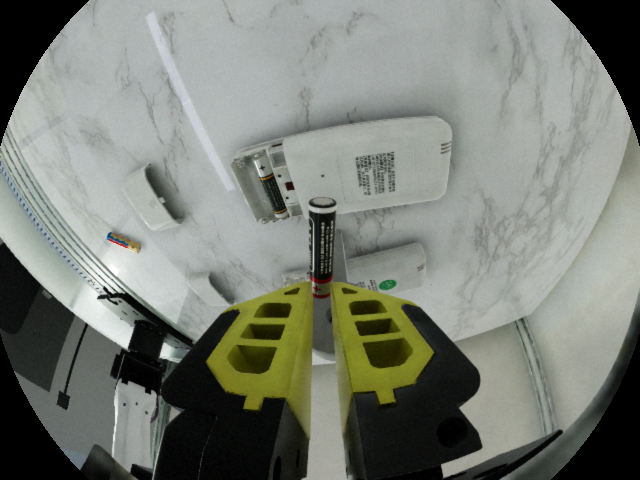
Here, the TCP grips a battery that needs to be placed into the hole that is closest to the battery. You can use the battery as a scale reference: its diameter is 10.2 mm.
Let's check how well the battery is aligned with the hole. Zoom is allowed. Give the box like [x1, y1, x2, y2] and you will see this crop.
[230, 230, 370, 370]
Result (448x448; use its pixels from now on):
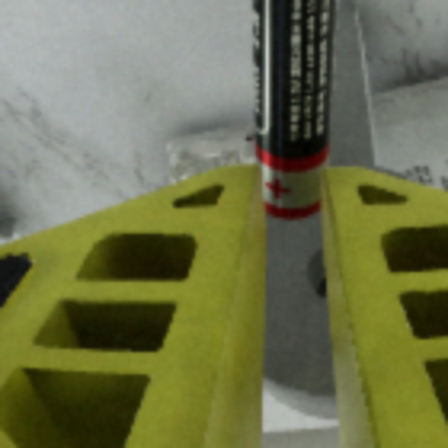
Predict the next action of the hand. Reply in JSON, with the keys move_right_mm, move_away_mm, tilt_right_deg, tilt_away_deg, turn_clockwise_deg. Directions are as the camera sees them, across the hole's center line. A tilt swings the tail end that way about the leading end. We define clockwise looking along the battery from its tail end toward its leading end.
{"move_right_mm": 3.0, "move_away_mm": 1.8, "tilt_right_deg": -16, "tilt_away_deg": -11, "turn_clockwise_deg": 0}
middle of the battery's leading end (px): [291, 203]
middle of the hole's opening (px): [337, 270]
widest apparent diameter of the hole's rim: 63 px
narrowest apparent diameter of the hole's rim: 55 px
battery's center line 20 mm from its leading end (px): [293, 88]
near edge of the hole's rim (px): [347, 296]
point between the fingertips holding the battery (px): [292, 179]
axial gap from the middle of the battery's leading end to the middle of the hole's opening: 28 mm
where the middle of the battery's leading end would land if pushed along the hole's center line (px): [324, 284]
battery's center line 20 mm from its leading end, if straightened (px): [257, 119]
